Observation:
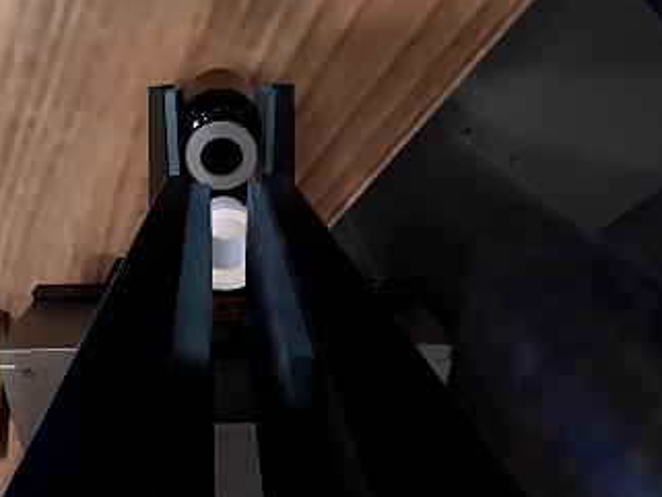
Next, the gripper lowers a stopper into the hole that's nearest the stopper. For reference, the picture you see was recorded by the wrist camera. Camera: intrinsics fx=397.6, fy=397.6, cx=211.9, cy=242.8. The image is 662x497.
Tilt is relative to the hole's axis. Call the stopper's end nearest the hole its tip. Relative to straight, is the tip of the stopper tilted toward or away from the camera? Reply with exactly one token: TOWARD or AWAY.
AWAY
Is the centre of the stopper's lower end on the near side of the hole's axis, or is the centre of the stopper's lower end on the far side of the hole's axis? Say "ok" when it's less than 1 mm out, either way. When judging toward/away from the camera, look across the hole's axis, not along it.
ok
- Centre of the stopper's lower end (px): [223, 218]
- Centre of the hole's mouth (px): [221, 158]
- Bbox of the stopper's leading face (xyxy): [198, 196, 248, 240]
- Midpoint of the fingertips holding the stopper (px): [227, 257]
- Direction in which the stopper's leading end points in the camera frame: [-0.01, -0.52, 0.85]
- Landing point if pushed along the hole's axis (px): [220, 158]
